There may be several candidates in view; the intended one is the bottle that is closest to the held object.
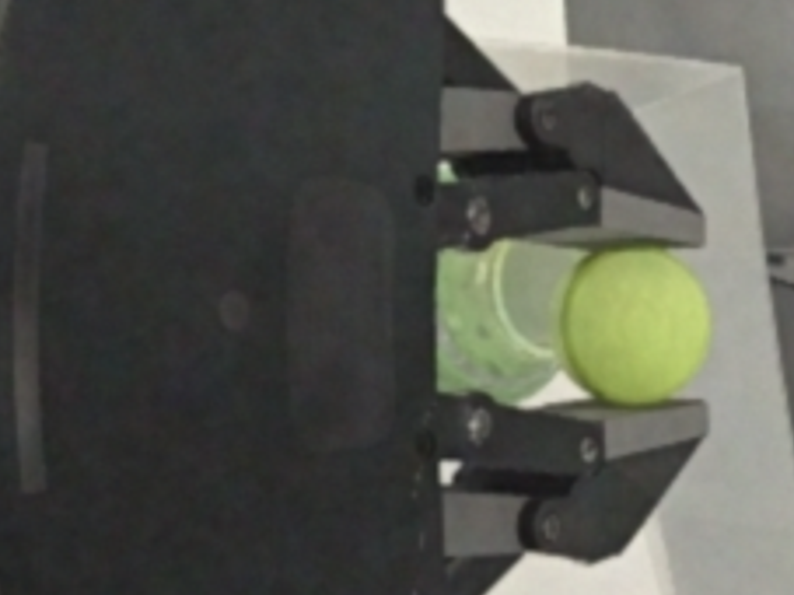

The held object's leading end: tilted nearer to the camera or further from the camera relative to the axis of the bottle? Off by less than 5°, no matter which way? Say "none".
further
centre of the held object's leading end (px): (621, 324)
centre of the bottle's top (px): (581, 282)
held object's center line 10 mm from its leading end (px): (636, 324)
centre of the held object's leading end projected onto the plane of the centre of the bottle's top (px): (595, 326)
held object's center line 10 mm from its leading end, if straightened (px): (654, 323)
